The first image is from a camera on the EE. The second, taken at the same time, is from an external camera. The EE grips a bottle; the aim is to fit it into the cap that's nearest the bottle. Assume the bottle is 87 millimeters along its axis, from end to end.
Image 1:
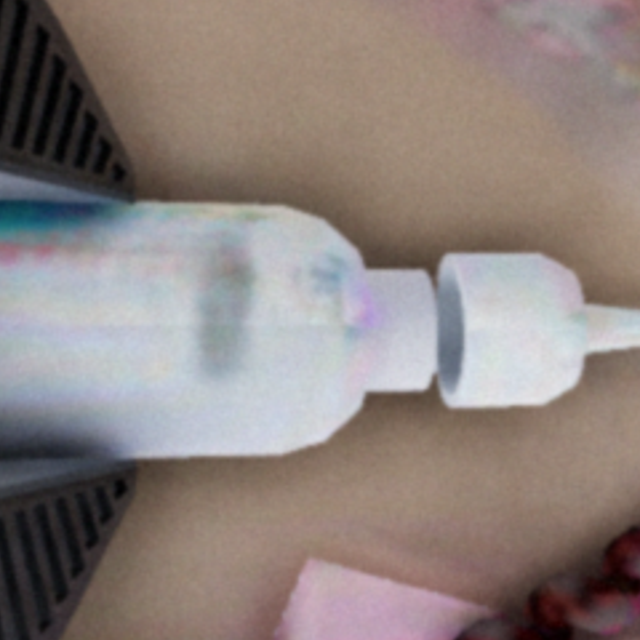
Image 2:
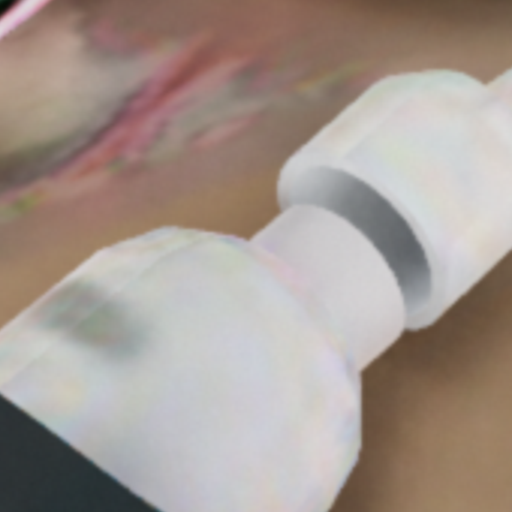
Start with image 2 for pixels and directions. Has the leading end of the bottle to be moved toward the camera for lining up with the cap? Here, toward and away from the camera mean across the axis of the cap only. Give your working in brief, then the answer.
Image 2: leading end at x=339, y=276, cap at x=359, y=242
Image 1: leading end at x=422, y=330, cap at x=449, y=330
Let g be the gap along the axis, d the offset away from image 2's camera, and s the offset downward in image 2
s ≈ 1.0 mm
In image 2 it looks 3.3 mm out along the axis: 0.86 g + 0.51 d = 3.3
In image 1 it looks -0.1 mm across the axis (down is positive): -0.67 d + 0.74 s = -0.1
Solving: g = 3.1 mm, d = 1.3 mm
Answer: yes
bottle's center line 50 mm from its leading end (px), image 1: x=7, y=330
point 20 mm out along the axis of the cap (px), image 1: x=291, y=332
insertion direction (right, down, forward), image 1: [0.94, -0.03, 0.34]
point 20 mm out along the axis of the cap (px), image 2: x=211, y=376
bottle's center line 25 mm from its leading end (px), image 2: x=148, y=437
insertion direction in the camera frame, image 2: [0.70, -0.64, 0.31]
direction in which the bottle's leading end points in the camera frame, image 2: [0.72, -0.61, 0.33]
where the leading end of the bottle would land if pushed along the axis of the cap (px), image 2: x=362, y=255
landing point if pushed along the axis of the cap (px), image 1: x=446, y=329
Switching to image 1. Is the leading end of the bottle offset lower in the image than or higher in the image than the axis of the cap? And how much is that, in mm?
higher, 0.1 mm
